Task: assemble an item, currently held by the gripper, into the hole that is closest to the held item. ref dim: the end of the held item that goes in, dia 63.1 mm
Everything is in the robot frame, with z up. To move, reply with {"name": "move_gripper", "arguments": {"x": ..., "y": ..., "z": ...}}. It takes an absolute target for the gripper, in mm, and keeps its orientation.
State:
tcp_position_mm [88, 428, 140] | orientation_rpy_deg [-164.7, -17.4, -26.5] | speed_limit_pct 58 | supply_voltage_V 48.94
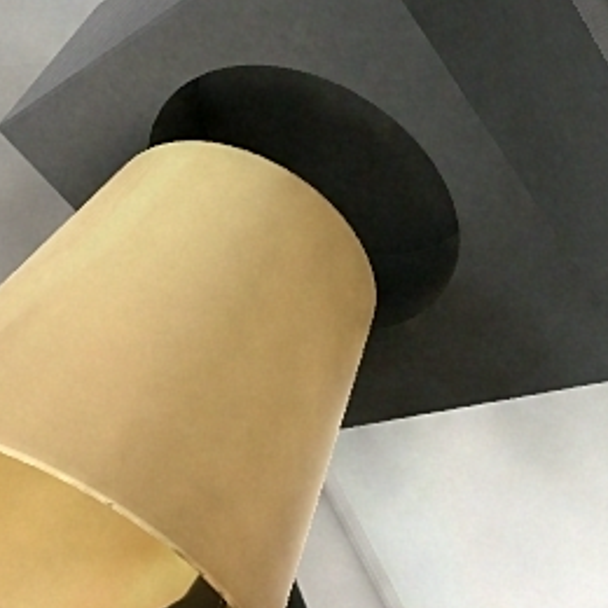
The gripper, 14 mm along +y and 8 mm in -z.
{"name": "move_gripper", "arguments": {"x": 88, "y": 442, "z": 132}}
